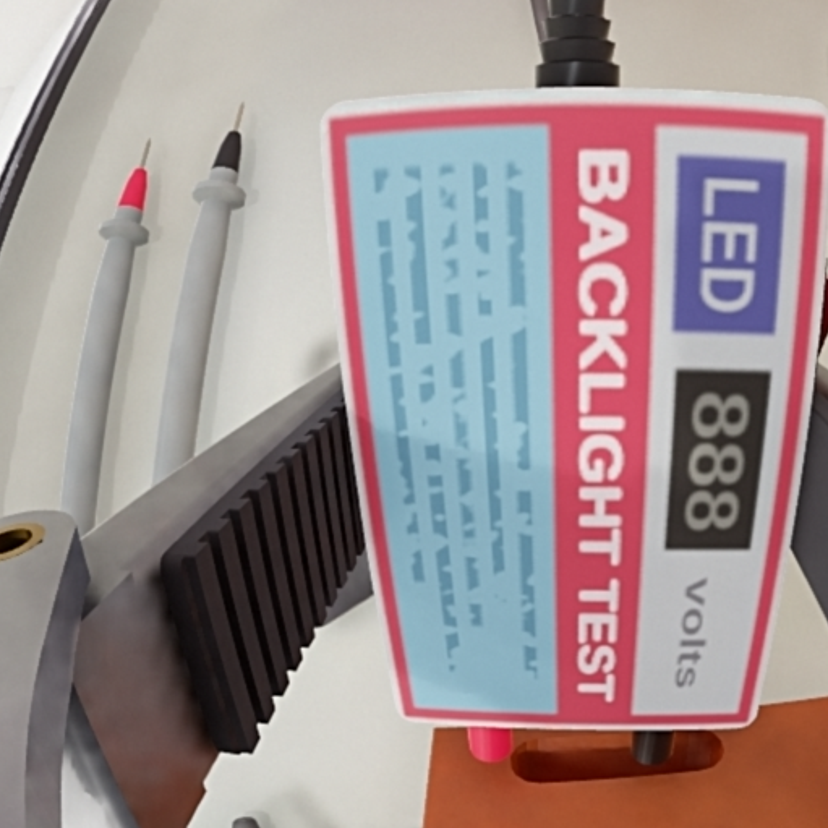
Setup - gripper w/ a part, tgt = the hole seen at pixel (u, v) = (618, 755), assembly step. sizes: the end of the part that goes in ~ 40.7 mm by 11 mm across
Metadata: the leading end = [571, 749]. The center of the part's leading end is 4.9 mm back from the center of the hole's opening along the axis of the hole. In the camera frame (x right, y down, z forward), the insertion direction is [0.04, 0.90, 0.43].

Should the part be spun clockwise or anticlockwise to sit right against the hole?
anticlockwise

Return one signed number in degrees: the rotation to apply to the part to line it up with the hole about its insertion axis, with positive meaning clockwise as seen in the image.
-5

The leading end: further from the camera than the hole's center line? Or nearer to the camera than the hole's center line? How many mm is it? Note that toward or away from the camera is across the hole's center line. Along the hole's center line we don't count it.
nearer, 2.7 mm

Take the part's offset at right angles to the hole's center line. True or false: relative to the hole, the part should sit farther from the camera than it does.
True

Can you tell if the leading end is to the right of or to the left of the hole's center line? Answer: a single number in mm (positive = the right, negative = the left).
-8.9

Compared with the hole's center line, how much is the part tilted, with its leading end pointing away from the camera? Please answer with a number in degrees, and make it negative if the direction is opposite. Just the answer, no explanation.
1

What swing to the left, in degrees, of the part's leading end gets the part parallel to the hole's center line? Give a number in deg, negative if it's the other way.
-1

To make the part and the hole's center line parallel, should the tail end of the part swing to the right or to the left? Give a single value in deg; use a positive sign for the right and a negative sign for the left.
-1

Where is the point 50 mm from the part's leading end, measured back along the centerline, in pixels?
[571, 519]

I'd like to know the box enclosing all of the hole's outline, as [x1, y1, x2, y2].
[510, 727, 722, 783]

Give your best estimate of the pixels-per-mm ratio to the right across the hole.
5.2

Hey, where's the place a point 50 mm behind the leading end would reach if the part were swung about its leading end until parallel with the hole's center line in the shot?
[564, 517]

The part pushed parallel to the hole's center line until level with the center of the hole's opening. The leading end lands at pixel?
[571, 765]

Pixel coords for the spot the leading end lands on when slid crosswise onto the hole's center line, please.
[618, 738]

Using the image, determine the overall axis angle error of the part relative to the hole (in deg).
1°
